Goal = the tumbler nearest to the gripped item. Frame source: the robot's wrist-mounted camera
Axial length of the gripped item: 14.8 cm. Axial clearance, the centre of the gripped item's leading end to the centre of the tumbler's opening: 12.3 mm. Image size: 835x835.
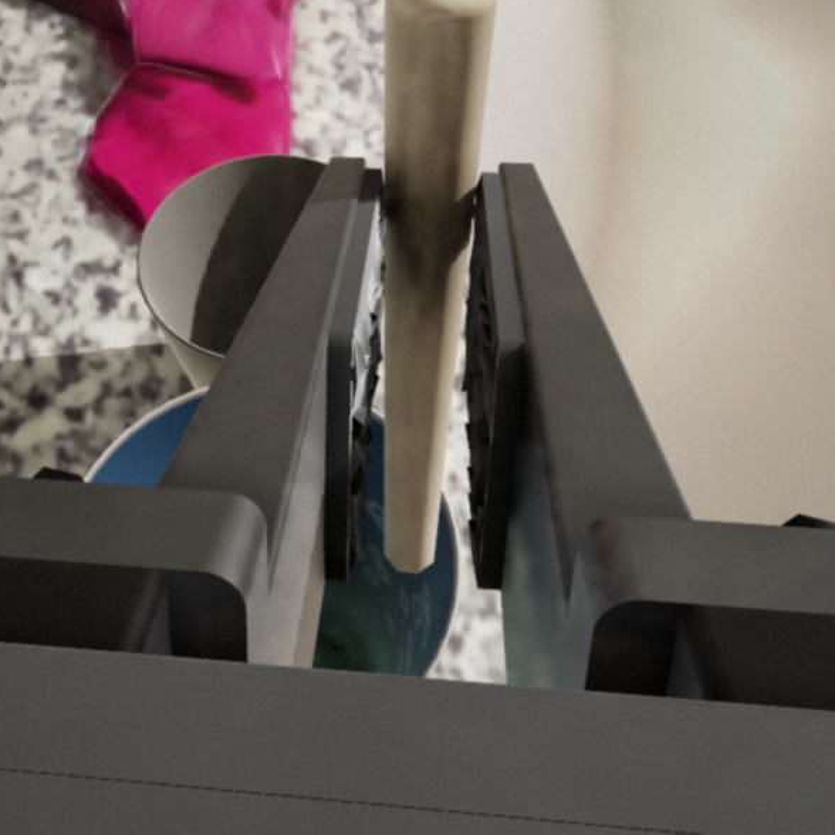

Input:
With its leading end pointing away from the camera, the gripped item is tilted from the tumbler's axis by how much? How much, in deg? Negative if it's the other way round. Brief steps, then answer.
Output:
Leading end at (409, 548)
50 mm back along its center line: (415, 445)
If it were straight, that would be at (420, 440)
The difference has a component of 4.7 px nearer to the camera
At about 5.41 px/mm, that's 4.7 / 5.41 = 0.9 mm
Its rear end leans asin(0.9 / 50) = 1° that way, so its leading end points further from the camera
Answer: +1
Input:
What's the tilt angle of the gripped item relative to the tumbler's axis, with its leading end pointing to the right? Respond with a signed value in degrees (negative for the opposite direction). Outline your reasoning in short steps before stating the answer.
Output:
Leading end at (409, 548)
50 mm back along its center line: (415, 445)
If it were straight, that would be at (420, 440)
The difference has a component of 4.9 px to the left
At about 5.94 px/mm, that's 4.9 / 5.94 = 0.8 mm
Its rear end leans asin(0.8 / 50) = 1° that way, so its leading end points to the right
Answer: +1
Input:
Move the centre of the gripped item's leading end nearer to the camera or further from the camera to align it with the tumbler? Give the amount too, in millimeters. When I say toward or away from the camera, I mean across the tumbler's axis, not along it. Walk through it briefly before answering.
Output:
Leading end at (409, 548), tumbler at (255, 556)
Gap along the axis ≈ 12.3 mm
Pushed straight in, it lands at (408, 569)
Its miss has a component of 24.7 px nearer to the camera
Scale that way ≈ 4.45 px/mm
Offset = 24.7 / 4.45 = 5.6 mm
Answer: 5.6 mm further
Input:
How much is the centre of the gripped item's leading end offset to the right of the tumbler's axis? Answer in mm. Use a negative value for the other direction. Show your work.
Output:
Leading end at (409, 548), tumbler at (255, 556)
Gap along the axis ≈ 12.3 mm
Pushed straight in, it lands at (408, 569)
Its miss has a component of 151.3 px to the right
Scale that way ≈ 4.59 px/mm
Offset = 151.3 / 4.59 = 33.0 mm
Answer: +33.0
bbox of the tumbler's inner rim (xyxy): [57, 383, 455, 770]
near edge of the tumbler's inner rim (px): (262, 771)
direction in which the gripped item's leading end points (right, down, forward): [0.05, 0.55, 0.83]
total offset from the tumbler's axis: 33.4 mm
